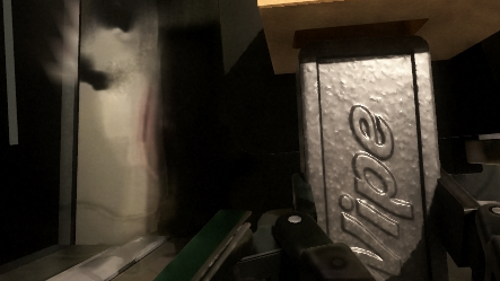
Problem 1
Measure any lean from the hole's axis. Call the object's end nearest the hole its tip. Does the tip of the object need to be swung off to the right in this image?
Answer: No.
